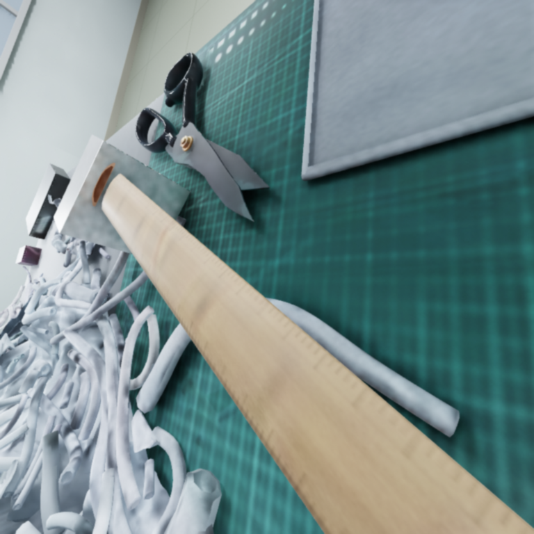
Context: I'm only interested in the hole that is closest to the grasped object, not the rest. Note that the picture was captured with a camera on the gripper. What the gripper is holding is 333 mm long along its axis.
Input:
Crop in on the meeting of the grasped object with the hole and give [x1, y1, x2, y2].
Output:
[80, 130, 190, 240]
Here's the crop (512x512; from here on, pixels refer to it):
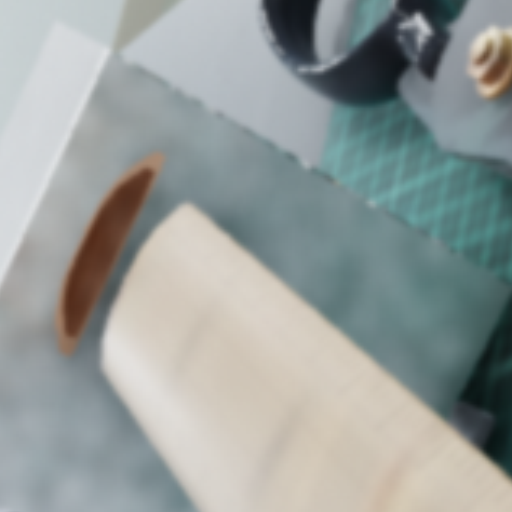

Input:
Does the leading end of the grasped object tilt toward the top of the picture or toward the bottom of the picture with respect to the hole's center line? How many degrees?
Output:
up, 1°

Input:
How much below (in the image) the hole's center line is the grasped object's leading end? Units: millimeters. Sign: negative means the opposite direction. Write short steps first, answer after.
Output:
Leading end at (138, 284), hole at (99, 249)
Gap along the axis ≈ 13.9 mm
Pushed straight in, it lands at (113, 261)
Its miss has a component of 14.6 px toward the bottom of the picture
Scale that way ≈ 7.38 px/mm
Offset = 14.6 / 7.38 = 2.0 mm
=> 2.0

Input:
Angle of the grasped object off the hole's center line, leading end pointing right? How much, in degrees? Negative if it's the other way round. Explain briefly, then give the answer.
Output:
Leading end at (138, 284)
50 mm back along its center line: (243, 406)
If it were straight, that would be at (252, 396)
The difference has a component of 11.2 px left
At about 9.6 px/mm, that's 11.2 / 9.6 = 1.2 mm
Its rear end leans asin(1.2 / 50) = 1° that way, so its leading end points right
=> 1
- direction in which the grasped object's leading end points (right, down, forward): [-0.63, -0.46, 0.63]
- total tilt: 2°
